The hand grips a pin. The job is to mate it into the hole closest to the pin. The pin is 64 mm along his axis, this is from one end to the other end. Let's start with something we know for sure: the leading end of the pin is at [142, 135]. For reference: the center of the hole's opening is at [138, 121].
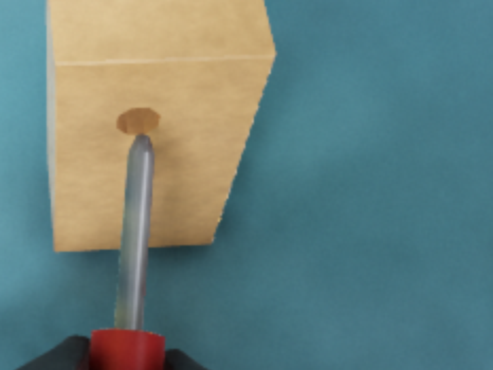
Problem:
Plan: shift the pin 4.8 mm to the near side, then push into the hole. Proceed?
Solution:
Not yet. That move goes the wrong way. Tilt the pin's tail end 11.2° right and 13.4° to the near side, pivoting on its leading end. Shift the pin 4.8 mm to the far side. Then push it straight in.
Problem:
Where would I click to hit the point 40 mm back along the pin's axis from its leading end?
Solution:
[126, 346]
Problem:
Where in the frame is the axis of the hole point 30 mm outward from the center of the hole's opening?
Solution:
[156, 254]
